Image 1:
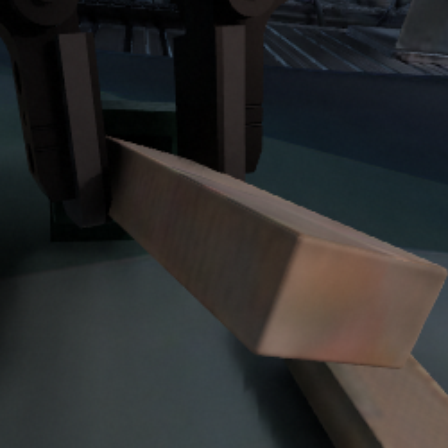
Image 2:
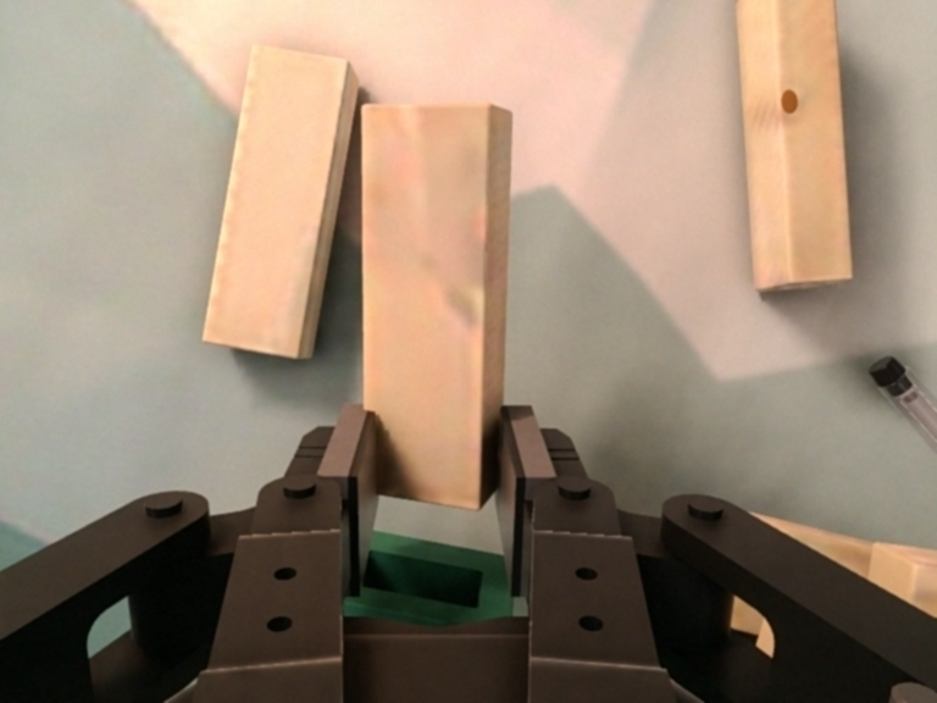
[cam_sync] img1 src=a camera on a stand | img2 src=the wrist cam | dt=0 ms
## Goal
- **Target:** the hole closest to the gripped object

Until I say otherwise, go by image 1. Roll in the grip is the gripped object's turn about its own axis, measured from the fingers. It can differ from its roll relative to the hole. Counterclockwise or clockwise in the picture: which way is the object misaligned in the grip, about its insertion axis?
clockwise
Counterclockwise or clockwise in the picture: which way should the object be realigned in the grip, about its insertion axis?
counterclockwise
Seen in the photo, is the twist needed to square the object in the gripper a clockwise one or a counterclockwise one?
It's a counterclockwise twist.
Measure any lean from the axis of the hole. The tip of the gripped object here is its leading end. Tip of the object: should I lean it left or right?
Right.
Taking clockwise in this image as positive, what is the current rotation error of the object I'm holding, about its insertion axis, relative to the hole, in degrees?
+15°
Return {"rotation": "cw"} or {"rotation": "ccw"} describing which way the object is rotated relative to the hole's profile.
{"rotation": "cw"}
